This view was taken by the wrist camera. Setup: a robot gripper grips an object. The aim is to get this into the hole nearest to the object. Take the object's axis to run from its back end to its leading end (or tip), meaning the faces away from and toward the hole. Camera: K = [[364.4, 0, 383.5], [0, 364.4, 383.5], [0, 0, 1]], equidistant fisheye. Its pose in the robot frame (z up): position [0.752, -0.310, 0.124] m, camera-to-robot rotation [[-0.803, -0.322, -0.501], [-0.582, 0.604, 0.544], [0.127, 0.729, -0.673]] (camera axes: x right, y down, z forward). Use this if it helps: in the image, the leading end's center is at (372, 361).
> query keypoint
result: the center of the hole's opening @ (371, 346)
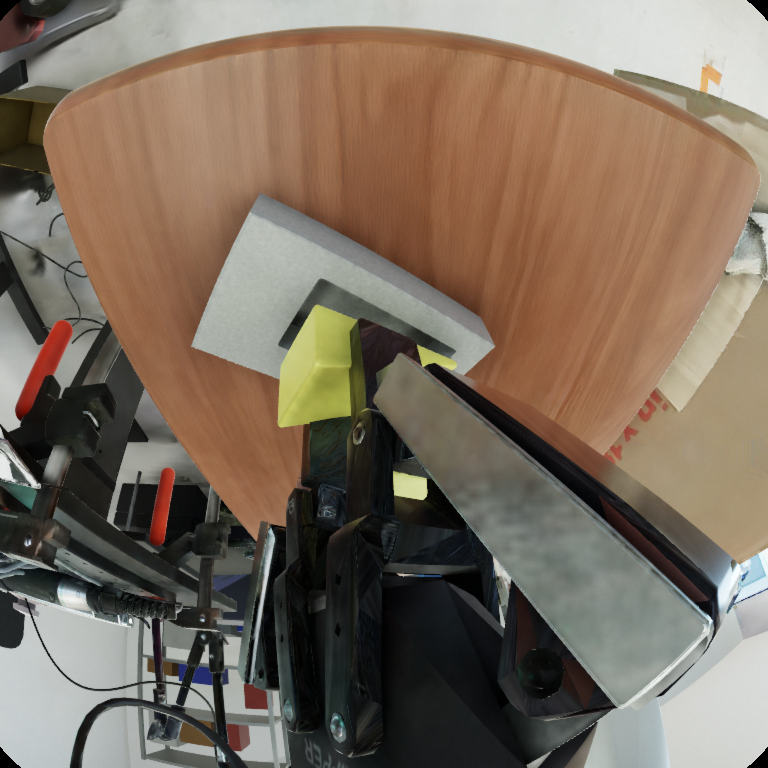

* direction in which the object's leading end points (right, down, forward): [-0.16, -0.75, 0.65]
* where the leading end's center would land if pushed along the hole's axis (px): (369, 345)

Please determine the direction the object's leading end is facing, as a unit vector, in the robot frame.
[0.04, -0.01, -1.00]

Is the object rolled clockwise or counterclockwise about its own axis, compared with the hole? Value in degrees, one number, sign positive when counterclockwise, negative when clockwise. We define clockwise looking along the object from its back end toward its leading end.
3

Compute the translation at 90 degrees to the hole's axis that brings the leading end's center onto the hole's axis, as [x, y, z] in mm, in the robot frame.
[-0.8, 0.3, 0.0]

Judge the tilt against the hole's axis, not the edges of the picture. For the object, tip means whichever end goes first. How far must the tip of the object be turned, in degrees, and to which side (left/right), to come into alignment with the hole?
2 degrees, right

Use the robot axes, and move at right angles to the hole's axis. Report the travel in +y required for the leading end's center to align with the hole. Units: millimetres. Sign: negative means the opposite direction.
0.3

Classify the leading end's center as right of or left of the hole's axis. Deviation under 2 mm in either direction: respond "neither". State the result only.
neither
